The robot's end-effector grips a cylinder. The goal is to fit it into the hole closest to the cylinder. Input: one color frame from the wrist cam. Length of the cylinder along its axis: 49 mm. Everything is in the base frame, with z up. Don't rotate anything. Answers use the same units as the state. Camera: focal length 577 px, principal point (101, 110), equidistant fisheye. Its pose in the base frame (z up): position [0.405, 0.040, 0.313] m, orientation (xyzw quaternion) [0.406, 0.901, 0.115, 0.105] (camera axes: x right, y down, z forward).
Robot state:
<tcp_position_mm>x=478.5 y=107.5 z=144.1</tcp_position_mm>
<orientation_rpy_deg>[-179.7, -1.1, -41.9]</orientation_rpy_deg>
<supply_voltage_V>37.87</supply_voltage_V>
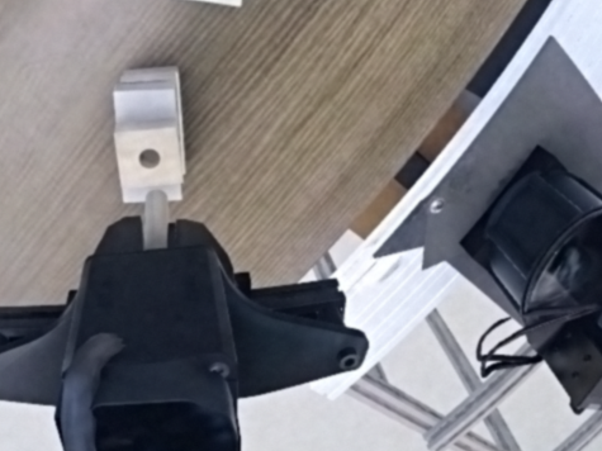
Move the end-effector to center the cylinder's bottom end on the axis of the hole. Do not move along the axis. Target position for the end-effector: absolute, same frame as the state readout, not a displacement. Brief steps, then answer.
Now at x=478.5 y=107.5 z=144.1
Move by x=5.3 y=-0.1 z=0.0
x: 478.5 + 5.3 = 483.8
y: 107.5 - 0.1 = 107.4
z: 144.1 + 0.0 = 144.1
Answer: x=483.8 y=107.4 z=144.1
